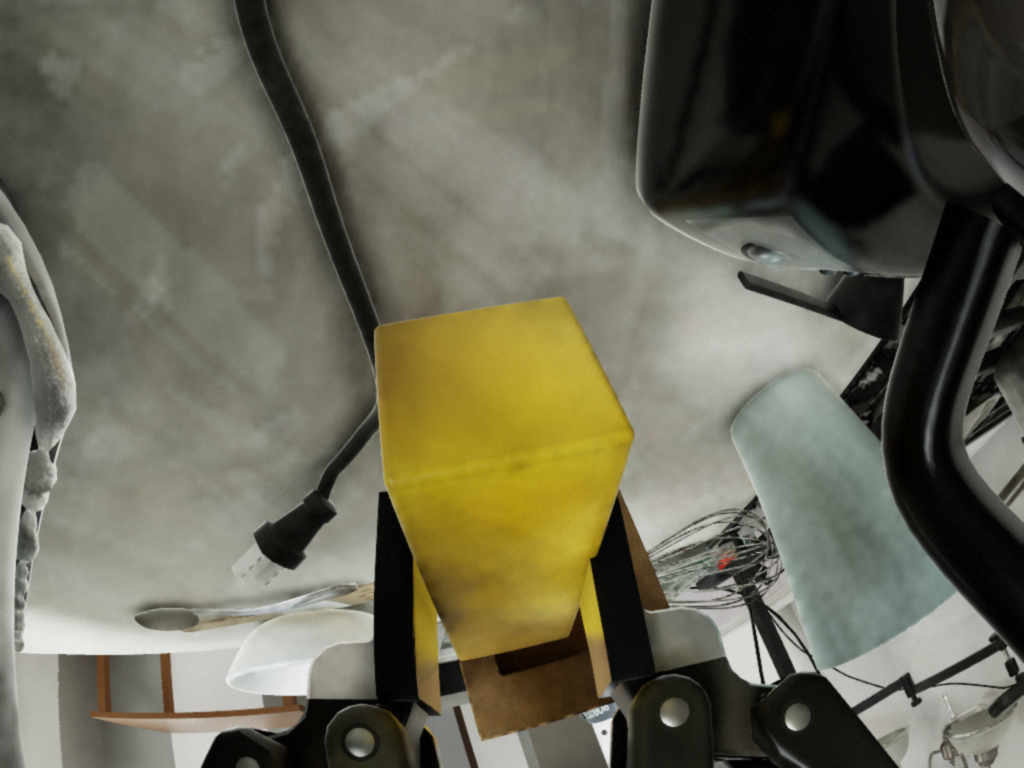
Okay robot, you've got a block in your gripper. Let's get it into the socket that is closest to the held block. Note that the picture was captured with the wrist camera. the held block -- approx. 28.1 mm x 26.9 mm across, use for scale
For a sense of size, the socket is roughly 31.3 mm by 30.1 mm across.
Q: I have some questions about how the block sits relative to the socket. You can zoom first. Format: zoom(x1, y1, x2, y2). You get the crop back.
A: zoom(240, 258, 750, 768)
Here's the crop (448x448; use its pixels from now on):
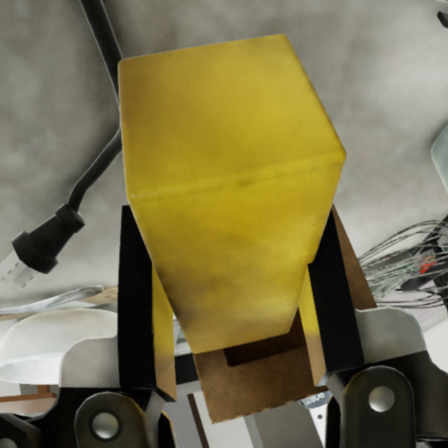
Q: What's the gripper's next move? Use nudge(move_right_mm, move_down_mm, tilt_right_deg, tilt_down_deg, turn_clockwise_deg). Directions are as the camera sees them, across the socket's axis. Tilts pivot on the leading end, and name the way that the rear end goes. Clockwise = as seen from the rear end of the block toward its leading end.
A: nudge(10.0, 0.0, -1, 5, -2)
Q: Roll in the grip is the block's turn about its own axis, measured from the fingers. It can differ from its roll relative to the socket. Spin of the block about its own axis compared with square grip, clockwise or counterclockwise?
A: Counterclockwise
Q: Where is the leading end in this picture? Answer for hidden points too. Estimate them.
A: (230, 302)
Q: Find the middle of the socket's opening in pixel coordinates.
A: (264, 308)
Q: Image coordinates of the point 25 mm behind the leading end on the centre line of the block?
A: (228, 269)
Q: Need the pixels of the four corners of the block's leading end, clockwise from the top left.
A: (175, 271), (265, 252), (290, 333), (192, 355)
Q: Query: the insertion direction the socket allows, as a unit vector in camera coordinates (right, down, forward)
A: [0.02, 0.63, 0.77]
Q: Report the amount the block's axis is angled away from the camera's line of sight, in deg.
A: 19
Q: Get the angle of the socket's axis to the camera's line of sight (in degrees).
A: 14
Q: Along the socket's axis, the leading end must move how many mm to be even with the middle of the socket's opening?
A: Hard to tell from nearly end-on: roughly 4 to 19 mm. A look from the side would help.
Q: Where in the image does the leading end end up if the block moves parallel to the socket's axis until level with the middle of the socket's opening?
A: (231, 308)
